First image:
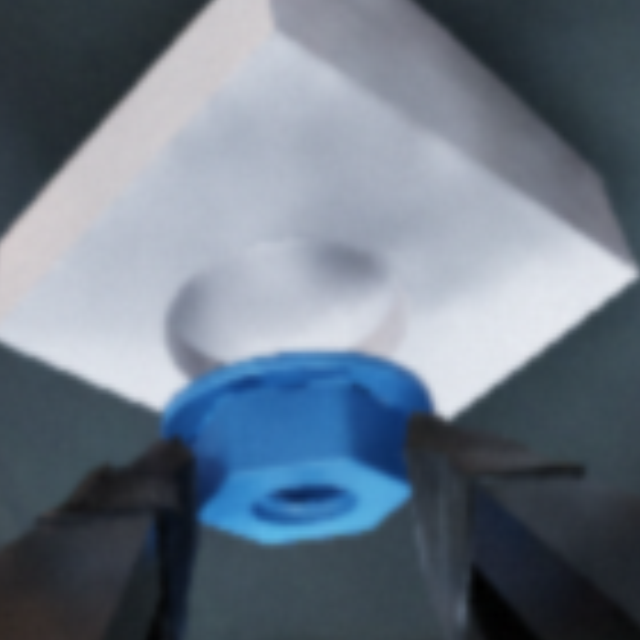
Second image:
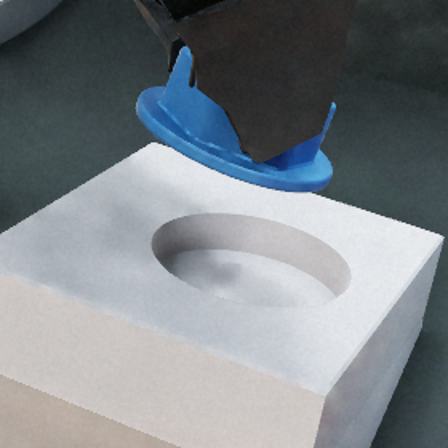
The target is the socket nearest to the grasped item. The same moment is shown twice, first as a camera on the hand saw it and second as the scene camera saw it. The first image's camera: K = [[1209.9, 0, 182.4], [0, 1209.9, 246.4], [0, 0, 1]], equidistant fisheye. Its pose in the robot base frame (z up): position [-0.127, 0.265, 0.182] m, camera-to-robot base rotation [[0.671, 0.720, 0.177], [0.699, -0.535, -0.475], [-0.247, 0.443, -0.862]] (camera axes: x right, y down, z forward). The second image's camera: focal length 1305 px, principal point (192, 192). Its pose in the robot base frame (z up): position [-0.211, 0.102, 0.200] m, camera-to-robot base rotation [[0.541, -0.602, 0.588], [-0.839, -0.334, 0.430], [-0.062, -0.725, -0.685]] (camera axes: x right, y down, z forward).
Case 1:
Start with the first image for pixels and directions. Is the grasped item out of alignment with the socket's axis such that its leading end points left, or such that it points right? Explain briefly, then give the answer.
Leading end at (296, 414)
10 mm back along its center line: (303, 487)
If it were straight, that would be at (305, 479)
The difference has a component of 3.3 px left
At about 8.24 px/mm, that's 3.3 / 8.24 = 0.4 mm
Its rear end leans asin(0.4 / 10) = 2° that way, so its leading end points right
So: Right

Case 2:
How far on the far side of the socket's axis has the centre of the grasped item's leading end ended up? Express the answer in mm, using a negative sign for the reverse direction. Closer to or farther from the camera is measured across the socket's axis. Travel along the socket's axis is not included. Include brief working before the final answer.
The first image: leading end at (296, 414), socket at (287, 328)
The second image: leading end at (231, 144), socket at (251, 257)
Let g be the gap along the axis, d the offset away from the first image's camera, and s the offset to the right in the first image
s ≈ -0.3 mm
In the first image it looks 10.8 mm out along the axis: 0.75 g + 0.66 d = 10.8
In the second image it looks -6.9 mm across the axis (right is positive): 0.88 d - 0.48 s = -6.9
Solving: g = 21.4 mm, d = -8.0 mm
So: -8.0

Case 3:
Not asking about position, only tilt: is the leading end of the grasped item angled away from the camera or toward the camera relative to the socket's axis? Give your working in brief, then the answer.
Leading end at (296, 414)
10 mm back along its center line: (303, 487)
If it were straight, that would be at (305, 479)
The difference has a component of 9.2 px away from the camera
At about 4.59 px/mm, that's 9.2 / 4.59 = 2.0 mm
Its rear end leans asin(2.0 / 10) = 12° that way, so its leading end points toward the camera
So: Toward
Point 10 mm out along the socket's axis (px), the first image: (295, 383)
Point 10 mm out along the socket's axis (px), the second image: (261, 205)
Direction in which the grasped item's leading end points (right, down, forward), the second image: [-0.36, 0.87, 0.33]
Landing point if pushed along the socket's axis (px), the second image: (210, 259)
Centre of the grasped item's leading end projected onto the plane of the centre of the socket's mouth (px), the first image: (280, 291)

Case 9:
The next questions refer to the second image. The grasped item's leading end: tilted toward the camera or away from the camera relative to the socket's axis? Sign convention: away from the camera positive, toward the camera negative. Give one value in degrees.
-3

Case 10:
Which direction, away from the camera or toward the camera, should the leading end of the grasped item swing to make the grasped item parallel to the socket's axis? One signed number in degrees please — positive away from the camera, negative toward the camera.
3

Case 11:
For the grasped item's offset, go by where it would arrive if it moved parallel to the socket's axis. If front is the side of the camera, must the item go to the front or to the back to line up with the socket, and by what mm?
To the back, 4.0 mm.
